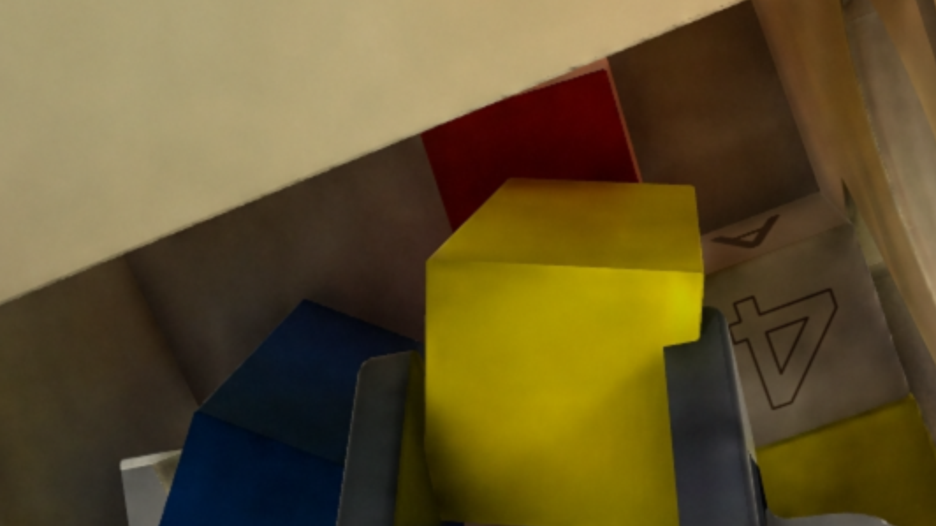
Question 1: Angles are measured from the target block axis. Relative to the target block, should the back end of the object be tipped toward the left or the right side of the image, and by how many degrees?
Toward the right side, 3 degrees
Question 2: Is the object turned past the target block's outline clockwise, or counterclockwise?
clockwise
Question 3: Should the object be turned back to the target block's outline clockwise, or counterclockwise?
counterclockwise
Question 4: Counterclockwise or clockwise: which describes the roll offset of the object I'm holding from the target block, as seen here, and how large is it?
Clockwise, 19°.
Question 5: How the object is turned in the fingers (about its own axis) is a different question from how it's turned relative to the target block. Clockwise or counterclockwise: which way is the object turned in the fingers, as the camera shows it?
clockwise
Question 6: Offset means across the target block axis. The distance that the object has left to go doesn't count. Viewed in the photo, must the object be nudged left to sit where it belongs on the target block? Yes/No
Yes
